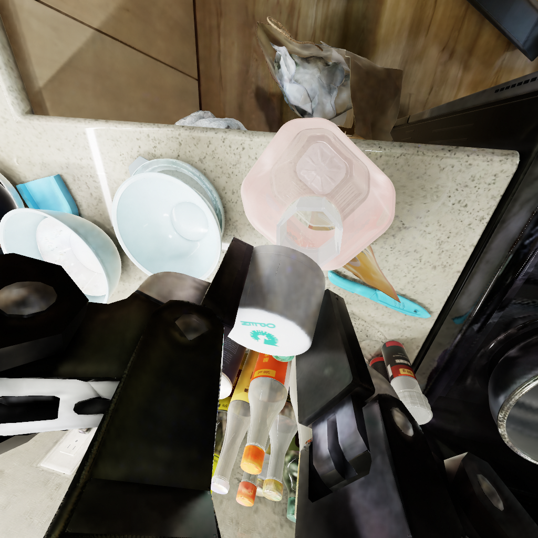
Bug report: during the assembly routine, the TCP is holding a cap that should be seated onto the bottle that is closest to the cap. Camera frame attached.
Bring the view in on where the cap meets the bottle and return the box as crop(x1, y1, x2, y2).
crop(220, 170, 440, 390)
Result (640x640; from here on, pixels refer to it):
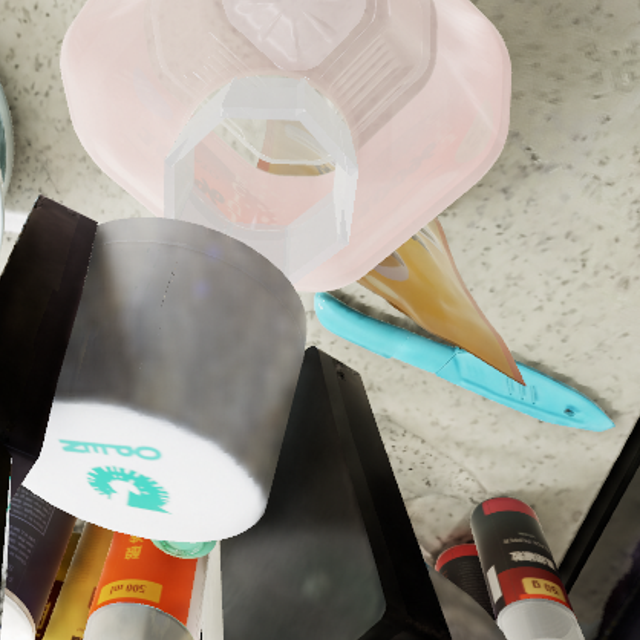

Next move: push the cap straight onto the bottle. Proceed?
Not yet. Swing the cap's rear end 20° to the near side, pivoting on its leading end. Move the cap 6.6 mm right and 11.2 mm to the near side. Then push it straight on.
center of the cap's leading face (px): (173, 313)
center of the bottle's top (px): (255, 202)
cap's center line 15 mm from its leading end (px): (144, 414)
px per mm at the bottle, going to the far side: 7.0
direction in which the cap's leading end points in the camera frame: [0.25, -0.73, 0.64]
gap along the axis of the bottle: 15.2 mm
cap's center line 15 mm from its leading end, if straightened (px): (150, 382)
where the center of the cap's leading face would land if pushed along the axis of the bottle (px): (191, 261)
